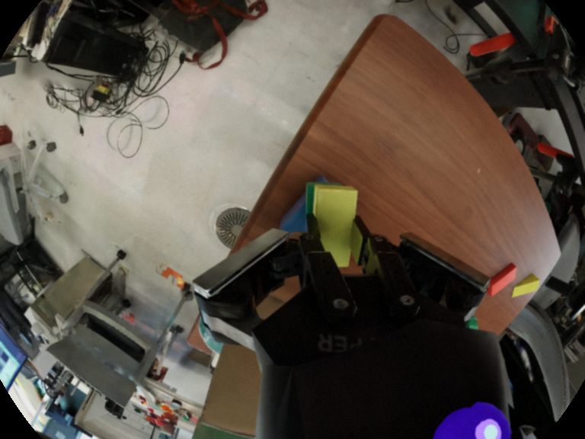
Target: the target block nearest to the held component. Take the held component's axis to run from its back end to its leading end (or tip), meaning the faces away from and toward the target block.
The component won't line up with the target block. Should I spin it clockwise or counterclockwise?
Spin it 2° counterclockwise.
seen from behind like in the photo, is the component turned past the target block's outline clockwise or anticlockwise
clockwise
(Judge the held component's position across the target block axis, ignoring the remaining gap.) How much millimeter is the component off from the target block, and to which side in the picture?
5.1 mm to the right
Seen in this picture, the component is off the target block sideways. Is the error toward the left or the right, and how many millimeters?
Toward the right, 5.1 mm
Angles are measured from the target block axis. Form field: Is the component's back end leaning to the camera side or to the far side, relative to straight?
The back end leans 3° to the camera side.
